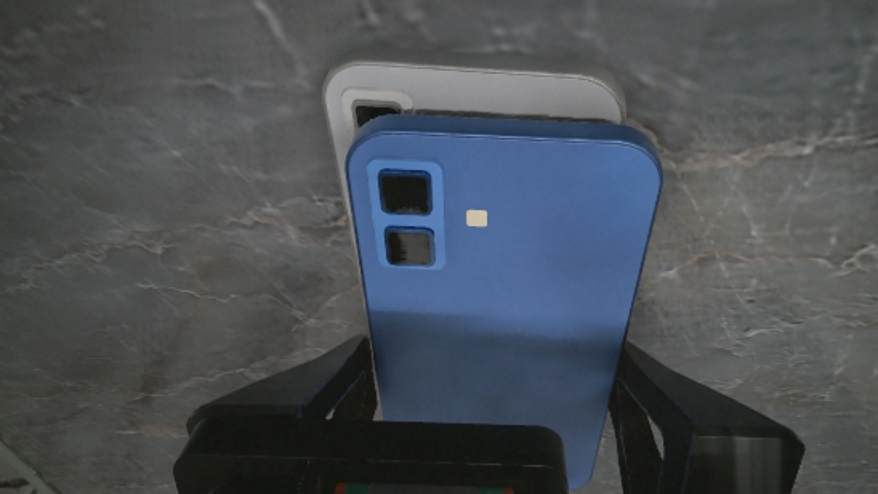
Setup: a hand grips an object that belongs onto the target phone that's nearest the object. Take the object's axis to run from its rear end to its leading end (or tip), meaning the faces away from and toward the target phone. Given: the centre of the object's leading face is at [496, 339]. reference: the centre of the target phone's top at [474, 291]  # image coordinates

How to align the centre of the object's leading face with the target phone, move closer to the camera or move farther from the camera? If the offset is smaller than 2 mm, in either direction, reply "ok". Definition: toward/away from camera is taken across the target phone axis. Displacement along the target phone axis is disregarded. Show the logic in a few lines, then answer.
Leading end at [496, 339], target phone at [474, 291]
Gap along the axis ≈ 12.0 mm
Pushed straight on, it lands at [500, 308]
Its miss has a component of 12.3 px farther from the camera
Scale that way ≈ 2.16 px/mm
Offset = 12.3 / 2.16 = 5.7 mm
Answer: closer

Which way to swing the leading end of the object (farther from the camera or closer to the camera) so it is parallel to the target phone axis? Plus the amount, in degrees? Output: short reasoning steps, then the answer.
Leading end at [496, 339]
10 mm back along its center line: [495, 365]
If it were straight, that would be at [492, 366]
The difference has a component of 1.3 px closer to the camera
At about 2.06 px/mm, that's 1.3 / 2.06 = 0.6 mm
Its rear end leans asin(0.6 / 10) = 3° that way, so its leading end points farther from the camera
Answer: closer, 3 deg

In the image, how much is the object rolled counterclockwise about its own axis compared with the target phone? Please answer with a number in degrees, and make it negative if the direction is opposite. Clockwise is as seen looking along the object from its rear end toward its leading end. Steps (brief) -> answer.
Across its leading end, its midline runs from [375, 332] to [618, 345]
Matched to the target phone, that would run from [375, 334] to [618, 344]
So it's rolled about 1° clockwise
Answer: -1

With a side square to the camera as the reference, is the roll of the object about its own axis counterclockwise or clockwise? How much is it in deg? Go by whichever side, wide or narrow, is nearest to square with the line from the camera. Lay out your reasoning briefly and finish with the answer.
Across its leading end, its midline runs from [375, 332] to [618, 345]
Square to the camera, that would run from [375, 332] to [618, 346]
So it's rolled about 1° counterclockwise
Answer: counterclockwise, 1 deg

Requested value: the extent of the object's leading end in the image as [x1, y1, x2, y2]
[343, 109, 670, 476]

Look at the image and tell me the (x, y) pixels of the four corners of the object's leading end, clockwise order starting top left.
[343, 109], [670, 124], [587, 476], [394, 465]

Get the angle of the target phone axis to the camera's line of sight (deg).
49 deg

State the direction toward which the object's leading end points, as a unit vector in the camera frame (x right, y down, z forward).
[0.05, -0.70, 0.71]

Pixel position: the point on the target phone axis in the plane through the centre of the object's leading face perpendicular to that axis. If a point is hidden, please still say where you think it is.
[468, 322]
